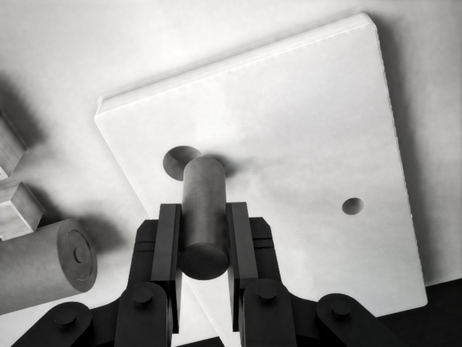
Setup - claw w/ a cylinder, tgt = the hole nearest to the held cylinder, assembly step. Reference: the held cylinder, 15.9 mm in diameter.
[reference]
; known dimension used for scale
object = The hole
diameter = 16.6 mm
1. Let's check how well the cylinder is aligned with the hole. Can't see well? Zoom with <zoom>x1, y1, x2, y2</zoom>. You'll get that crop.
<zoom>100, 130, 290, 320</zoom>
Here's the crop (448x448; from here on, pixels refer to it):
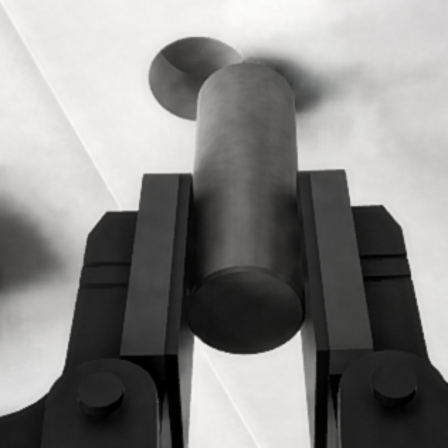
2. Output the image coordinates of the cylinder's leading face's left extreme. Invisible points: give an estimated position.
(197, 99)
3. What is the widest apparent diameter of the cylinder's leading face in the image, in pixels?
97 px
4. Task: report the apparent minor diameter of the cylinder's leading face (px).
80 px
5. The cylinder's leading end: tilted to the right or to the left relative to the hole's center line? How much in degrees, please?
Left, 1°
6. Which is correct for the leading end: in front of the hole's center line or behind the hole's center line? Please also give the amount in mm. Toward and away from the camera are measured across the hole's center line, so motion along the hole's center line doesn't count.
Behind, 1.1 mm
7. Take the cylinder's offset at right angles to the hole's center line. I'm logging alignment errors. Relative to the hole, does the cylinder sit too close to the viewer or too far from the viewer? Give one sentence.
It sits too far from the viewer.
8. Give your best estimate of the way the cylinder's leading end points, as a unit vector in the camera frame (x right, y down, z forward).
[-0.04, -0.56, 0.83]
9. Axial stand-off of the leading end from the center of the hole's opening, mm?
3.7 mm
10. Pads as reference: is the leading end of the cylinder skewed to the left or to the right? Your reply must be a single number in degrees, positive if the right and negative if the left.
1
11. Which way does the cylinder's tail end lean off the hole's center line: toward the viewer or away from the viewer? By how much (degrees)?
Toward, 1°
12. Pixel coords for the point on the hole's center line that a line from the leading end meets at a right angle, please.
(198, 93)
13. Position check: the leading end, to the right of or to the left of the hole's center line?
Right
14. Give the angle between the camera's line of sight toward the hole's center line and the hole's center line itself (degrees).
34°
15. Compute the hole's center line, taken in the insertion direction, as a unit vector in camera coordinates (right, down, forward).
[-0.02, -0.58, 0.82]
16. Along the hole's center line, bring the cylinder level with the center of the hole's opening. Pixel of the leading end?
(246, 89)
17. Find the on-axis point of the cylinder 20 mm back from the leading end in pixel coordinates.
(245, 176)
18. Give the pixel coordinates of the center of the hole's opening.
(199, 80)
